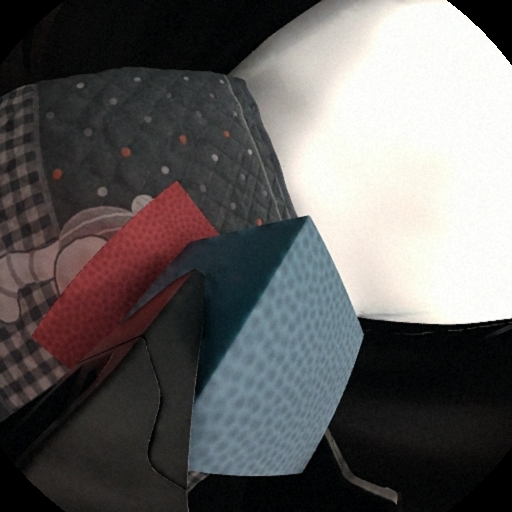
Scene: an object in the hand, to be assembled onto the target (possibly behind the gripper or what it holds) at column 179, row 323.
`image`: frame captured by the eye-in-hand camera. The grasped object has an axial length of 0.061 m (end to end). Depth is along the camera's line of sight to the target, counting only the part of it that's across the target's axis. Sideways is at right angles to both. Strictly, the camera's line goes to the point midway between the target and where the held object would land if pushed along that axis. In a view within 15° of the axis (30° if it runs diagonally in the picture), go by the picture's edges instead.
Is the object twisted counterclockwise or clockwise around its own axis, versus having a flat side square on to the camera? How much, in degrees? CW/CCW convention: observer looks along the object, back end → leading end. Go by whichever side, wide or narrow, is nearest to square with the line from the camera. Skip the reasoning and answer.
Clockwise, 11 degrees

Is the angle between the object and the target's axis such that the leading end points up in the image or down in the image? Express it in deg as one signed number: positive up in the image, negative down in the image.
+1

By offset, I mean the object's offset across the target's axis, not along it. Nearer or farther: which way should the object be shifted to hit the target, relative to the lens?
Nearer
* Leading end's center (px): x=193, y=334
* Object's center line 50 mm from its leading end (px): x=279, y=370
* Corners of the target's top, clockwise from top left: x=177, y=179, x=276, y=304, x=198, y=435, x=29, y=338
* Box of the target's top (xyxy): [29, 179, 276, 435]
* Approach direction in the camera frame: [-0.70, 0.07, 0.71]
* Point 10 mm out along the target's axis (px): x=189, y=327
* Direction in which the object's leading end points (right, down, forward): [-0.70, 0.06, 0.71]
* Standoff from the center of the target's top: 8.9 mm
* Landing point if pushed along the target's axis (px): x=184, y=330
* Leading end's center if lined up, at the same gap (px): x=188, y=327
